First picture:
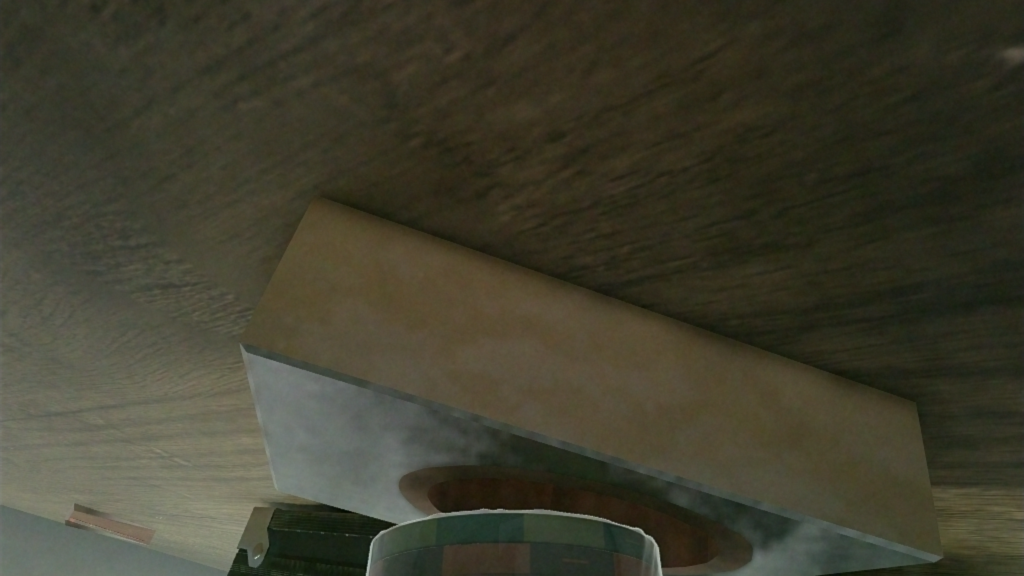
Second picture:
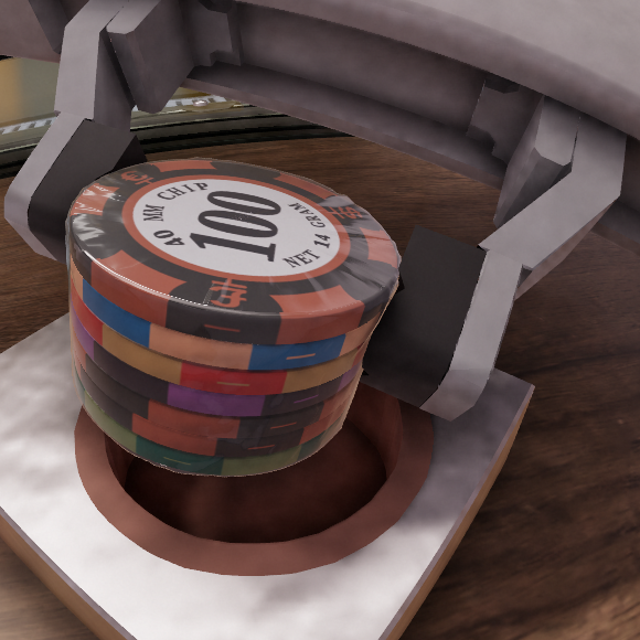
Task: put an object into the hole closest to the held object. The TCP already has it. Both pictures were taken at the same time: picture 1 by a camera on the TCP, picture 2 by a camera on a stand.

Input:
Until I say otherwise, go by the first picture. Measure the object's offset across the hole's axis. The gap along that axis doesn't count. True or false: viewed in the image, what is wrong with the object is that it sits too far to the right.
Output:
False
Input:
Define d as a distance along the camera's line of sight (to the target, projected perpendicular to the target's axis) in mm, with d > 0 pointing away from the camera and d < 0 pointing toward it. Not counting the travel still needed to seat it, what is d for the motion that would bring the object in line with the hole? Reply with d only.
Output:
2.5
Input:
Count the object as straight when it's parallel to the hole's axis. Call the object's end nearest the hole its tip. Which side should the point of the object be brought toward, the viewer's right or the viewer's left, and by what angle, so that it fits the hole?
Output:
The viewer's right, 11°
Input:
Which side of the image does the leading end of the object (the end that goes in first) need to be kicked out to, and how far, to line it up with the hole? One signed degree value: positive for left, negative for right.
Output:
-11°
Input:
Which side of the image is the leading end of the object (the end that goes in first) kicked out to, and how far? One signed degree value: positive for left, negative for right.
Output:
11°
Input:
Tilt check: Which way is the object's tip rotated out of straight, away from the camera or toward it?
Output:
The tip is rotated 3° away from the camera.
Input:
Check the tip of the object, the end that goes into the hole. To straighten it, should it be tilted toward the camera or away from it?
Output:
Toward the camera
